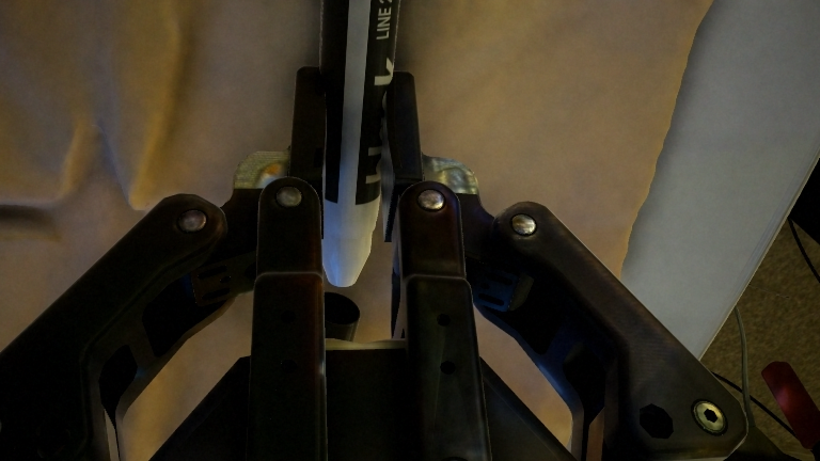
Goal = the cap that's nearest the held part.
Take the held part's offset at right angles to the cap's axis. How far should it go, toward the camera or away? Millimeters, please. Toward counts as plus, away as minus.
-6.1 mm

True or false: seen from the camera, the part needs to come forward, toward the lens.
False

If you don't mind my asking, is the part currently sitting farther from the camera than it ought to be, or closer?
closer

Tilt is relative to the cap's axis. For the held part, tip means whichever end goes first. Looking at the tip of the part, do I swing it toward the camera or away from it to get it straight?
Toward

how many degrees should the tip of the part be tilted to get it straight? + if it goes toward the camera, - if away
+3.4°

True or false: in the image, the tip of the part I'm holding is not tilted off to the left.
True

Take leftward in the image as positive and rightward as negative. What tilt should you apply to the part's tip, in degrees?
12.6°

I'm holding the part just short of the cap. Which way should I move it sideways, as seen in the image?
Right.

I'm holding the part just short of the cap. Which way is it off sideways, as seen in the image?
Left.
